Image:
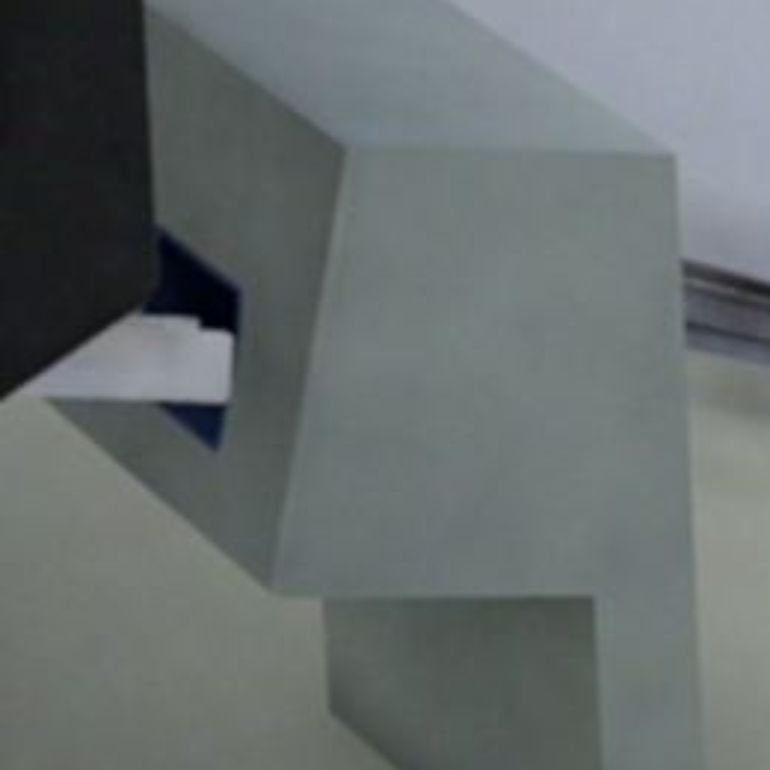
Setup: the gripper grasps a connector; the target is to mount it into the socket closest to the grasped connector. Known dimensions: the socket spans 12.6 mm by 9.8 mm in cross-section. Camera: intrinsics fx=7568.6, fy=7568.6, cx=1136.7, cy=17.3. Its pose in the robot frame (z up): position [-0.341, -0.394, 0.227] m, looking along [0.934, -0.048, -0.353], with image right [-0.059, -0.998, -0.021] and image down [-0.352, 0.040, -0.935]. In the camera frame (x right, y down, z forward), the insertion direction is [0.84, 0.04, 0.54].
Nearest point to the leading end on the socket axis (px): (149, 337)

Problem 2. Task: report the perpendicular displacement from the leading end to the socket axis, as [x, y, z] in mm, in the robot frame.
[7.9, 4.6, -1.6]
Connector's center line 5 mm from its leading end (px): (140, 357)
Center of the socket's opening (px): (187, 338)

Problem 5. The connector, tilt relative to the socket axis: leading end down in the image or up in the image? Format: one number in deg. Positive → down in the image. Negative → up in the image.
+1
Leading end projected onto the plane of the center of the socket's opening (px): (252, 360)
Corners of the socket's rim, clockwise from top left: (159, 232), (241, 296), (215, 445), (134, 378)
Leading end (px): (214, 360)

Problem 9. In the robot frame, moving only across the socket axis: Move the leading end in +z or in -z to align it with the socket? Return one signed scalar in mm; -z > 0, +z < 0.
+1.6
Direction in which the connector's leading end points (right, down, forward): [0.85, 0.06, 0.53]
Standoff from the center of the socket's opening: 2.6 mm

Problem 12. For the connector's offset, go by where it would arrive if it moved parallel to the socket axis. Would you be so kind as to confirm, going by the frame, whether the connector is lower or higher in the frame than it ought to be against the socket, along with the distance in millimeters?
Lower, 1.4 mm

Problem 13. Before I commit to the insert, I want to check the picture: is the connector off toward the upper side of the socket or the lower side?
It's off toward the lower side in the picture.

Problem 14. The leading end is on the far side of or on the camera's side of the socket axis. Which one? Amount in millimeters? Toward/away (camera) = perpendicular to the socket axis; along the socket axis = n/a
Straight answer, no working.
Camera's side, 9.2 mm

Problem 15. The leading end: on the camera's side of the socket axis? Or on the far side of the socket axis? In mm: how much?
Camera's side, 9.2 mm

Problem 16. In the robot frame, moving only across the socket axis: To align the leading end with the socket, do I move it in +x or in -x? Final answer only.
+x

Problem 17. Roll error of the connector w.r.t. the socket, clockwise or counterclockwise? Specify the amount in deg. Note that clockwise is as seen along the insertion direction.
Counterclockwise, 16°
